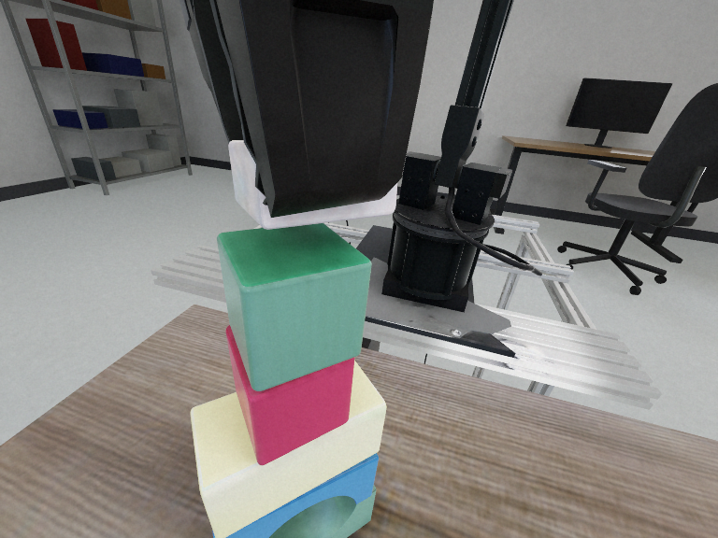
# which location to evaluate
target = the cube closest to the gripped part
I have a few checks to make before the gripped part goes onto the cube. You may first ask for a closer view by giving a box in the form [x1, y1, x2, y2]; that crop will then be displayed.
[180, 40, 500, 360]
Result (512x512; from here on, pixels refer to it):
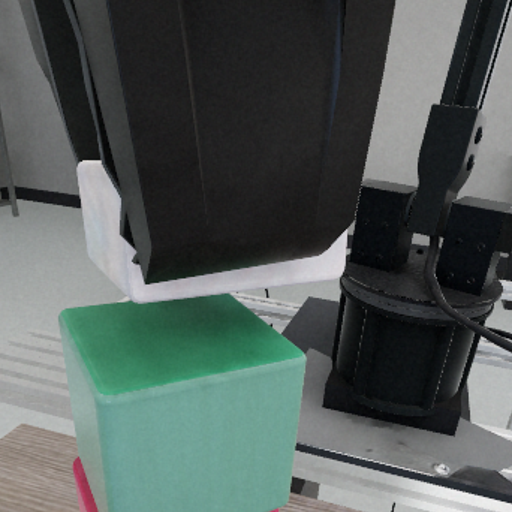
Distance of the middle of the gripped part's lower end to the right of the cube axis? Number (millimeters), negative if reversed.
4.9
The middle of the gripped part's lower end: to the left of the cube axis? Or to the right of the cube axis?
right
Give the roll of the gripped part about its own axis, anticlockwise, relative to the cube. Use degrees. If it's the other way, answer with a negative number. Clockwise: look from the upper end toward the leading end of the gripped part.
-1
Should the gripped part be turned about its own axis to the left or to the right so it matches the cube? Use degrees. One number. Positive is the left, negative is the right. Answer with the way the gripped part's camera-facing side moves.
-1
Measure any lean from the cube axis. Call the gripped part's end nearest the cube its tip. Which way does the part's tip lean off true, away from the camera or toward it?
Toward
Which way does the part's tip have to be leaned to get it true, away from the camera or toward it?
Away
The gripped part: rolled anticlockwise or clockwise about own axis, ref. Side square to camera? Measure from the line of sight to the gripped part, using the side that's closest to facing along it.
anticlockwise
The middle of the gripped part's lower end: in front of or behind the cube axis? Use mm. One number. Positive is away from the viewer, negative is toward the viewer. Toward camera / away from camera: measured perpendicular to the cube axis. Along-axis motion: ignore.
4.5
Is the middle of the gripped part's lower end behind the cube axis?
yes
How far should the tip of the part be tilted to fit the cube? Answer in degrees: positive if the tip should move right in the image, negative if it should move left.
-2°
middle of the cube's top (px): (177, 329)
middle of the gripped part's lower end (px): (209, 270)
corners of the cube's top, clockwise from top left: (54, 307), (227, 287), (313, 354), (95, 399)
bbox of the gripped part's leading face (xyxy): [87, 248, 346, 307]
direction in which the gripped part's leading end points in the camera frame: [-0.02, 0.92, 0.39]
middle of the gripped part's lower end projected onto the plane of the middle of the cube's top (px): (209, 318)
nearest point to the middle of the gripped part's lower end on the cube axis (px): (175, 279)
